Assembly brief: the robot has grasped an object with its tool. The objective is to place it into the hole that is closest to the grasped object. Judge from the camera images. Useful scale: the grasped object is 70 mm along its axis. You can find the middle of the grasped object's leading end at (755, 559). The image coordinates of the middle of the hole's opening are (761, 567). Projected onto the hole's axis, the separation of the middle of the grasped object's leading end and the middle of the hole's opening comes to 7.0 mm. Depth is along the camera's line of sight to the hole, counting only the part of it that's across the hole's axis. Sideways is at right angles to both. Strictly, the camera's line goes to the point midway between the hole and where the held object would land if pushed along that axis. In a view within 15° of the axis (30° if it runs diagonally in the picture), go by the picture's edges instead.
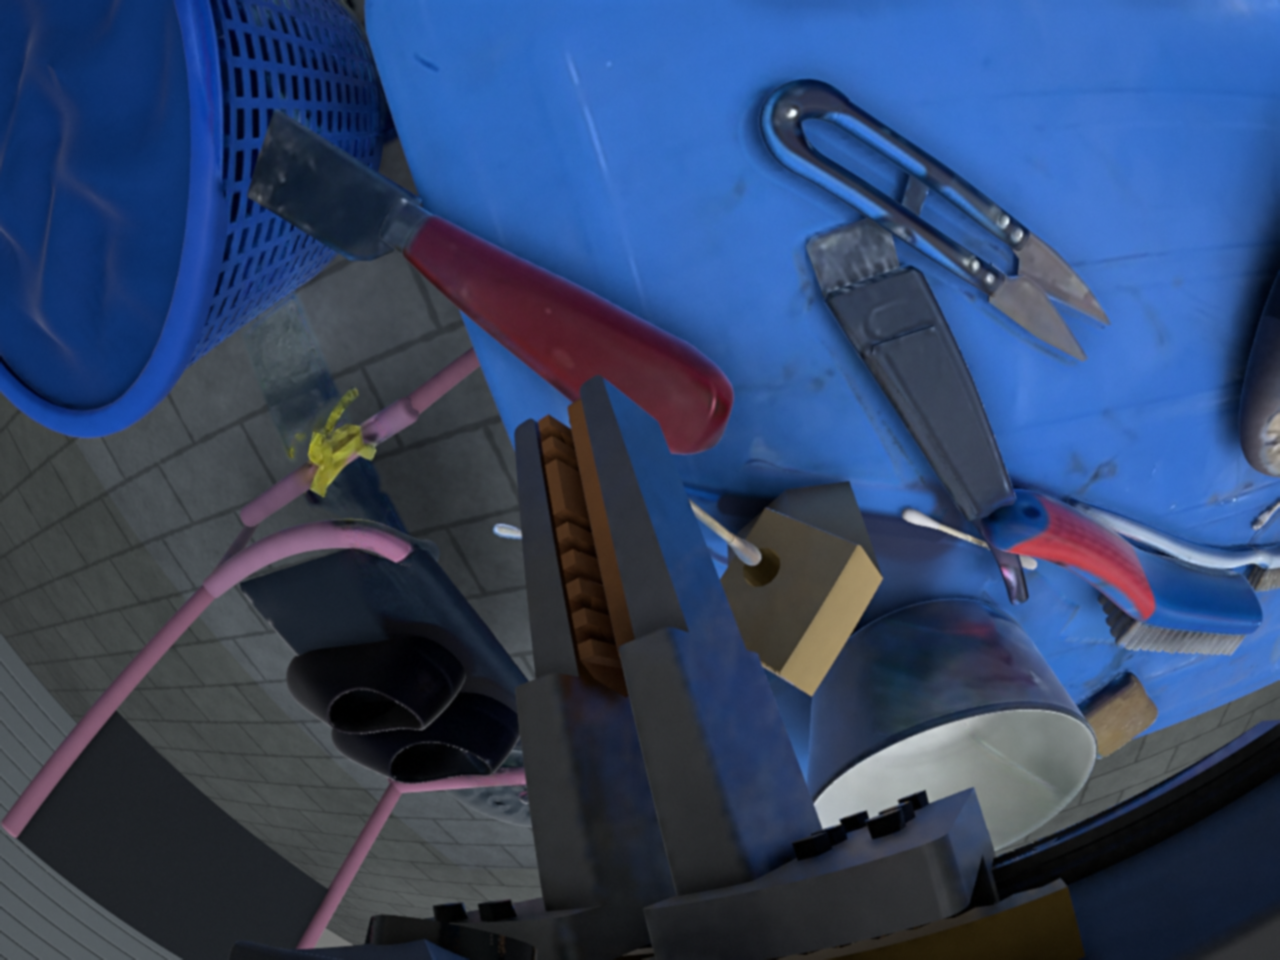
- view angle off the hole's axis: 37°
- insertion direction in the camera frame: [0.57, 0.51, 0.64]
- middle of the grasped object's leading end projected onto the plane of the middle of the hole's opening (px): (768, 571)
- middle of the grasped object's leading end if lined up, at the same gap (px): (749, 555)
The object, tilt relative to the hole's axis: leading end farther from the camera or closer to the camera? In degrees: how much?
farther, 8°
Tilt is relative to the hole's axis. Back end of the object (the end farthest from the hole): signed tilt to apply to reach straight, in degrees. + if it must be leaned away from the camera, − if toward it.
8°
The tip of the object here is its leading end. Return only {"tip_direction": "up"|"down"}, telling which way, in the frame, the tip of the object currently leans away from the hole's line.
{"tip_direction": "up"}
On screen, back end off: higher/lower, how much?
Lower, 3°
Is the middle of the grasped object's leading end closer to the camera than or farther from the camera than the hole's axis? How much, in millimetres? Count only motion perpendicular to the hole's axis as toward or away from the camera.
closer, 2 mm
